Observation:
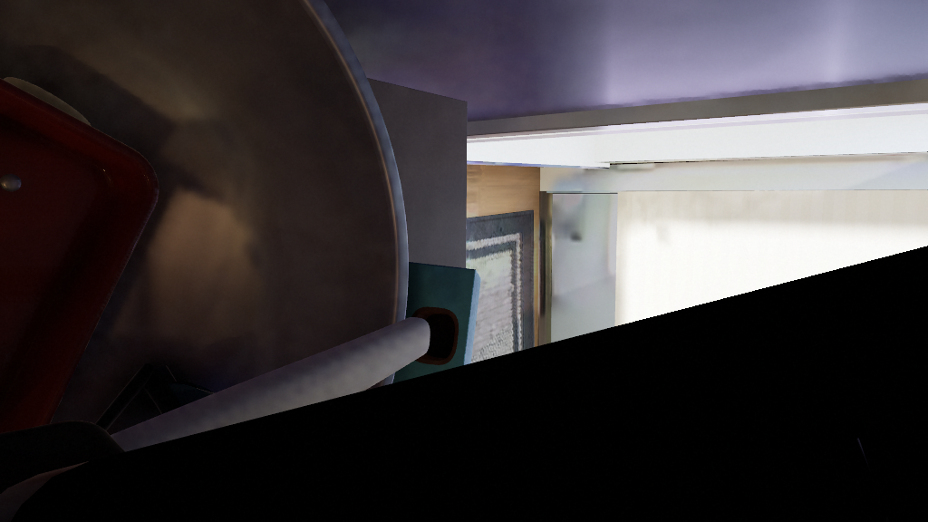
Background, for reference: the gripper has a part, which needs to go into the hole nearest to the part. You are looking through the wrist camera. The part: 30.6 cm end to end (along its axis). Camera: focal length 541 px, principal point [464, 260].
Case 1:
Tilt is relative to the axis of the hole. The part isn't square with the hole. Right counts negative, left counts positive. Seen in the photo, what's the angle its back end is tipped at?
14°

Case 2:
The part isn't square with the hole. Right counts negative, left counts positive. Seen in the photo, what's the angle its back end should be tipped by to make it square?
-14°

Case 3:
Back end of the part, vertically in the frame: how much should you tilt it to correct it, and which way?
11°, up

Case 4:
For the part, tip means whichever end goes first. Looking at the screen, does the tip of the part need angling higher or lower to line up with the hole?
Lower

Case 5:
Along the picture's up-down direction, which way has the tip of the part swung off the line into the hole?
Upward
